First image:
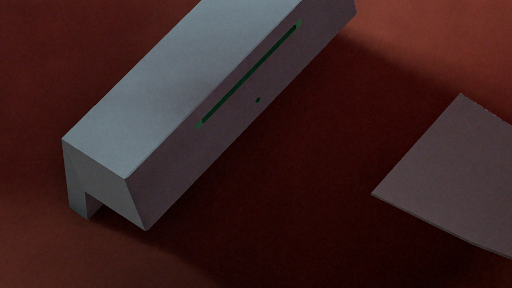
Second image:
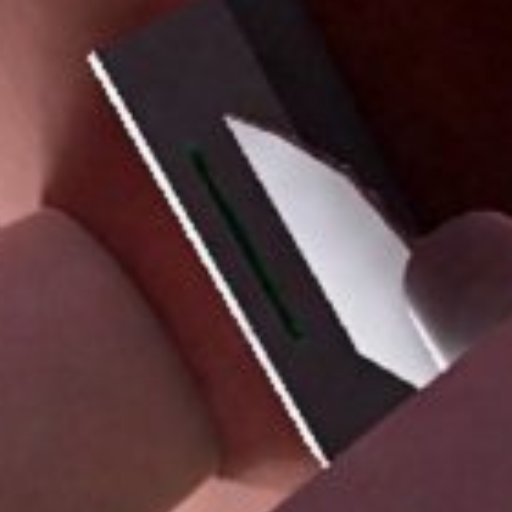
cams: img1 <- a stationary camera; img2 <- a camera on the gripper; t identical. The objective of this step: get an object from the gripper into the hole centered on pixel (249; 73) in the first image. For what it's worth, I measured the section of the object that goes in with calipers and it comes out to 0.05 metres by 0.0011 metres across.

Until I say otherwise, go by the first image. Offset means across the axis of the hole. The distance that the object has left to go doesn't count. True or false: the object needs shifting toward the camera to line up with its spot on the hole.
True
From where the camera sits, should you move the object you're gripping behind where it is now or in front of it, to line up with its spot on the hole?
In front
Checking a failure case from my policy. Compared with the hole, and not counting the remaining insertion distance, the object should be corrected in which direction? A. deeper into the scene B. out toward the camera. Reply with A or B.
B
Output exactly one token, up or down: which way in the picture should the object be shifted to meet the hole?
down
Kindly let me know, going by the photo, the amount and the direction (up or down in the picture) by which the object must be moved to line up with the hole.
Down, 7.7 mm
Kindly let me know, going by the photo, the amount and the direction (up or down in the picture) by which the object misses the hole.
Up, 7.7 mm
